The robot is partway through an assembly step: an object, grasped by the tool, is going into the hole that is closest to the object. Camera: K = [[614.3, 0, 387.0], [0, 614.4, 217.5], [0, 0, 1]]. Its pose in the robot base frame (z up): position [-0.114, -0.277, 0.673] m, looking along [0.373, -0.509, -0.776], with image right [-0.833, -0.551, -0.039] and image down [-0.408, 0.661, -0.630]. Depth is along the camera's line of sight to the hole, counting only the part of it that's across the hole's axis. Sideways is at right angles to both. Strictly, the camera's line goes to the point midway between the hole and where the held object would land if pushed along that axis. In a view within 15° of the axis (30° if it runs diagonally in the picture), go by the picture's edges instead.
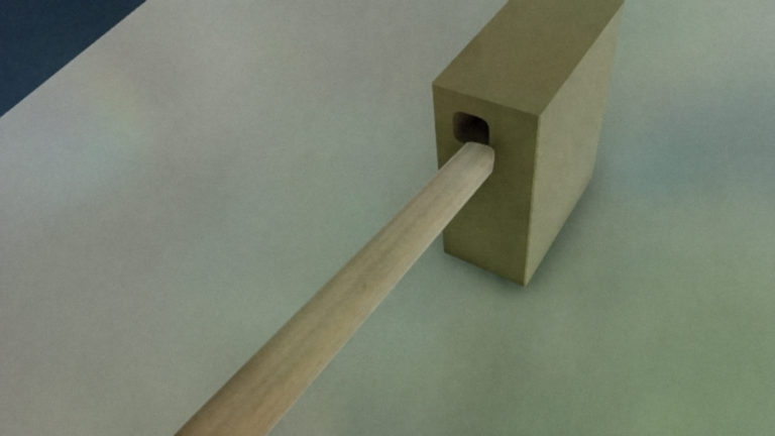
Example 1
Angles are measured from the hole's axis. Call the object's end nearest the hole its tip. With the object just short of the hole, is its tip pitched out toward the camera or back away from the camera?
Back away from the camera

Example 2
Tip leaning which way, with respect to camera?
Away from the camera.

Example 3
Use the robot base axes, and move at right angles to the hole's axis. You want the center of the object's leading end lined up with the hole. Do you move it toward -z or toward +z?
+z

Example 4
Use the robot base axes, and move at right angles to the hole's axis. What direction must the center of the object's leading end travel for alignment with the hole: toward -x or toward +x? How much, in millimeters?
4 mm +x

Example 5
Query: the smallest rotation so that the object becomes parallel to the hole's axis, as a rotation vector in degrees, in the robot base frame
[-17, 0, -4]

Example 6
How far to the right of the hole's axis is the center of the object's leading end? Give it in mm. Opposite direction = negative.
+5

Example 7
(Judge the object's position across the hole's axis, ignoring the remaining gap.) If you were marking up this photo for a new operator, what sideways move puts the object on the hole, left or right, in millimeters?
Left, 5 mm

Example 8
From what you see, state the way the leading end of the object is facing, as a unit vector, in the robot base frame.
[0.07, -0.95, -0.29]

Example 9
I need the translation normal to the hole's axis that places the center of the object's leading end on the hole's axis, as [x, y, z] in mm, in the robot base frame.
[4.5, 0.0, 3.4]

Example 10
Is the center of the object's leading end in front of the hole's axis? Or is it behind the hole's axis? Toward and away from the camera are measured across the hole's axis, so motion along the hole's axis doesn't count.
Behind

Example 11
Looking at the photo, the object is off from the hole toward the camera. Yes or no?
No
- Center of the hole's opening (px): (470, 130)
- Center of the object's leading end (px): (479, 157)
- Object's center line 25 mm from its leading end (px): (433, 207)
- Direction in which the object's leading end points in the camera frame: [0.48, -0.47, 0.74]
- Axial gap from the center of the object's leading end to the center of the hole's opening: 4 mm
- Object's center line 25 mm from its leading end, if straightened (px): (422, 230)
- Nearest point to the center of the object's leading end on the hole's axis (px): (463, 139)
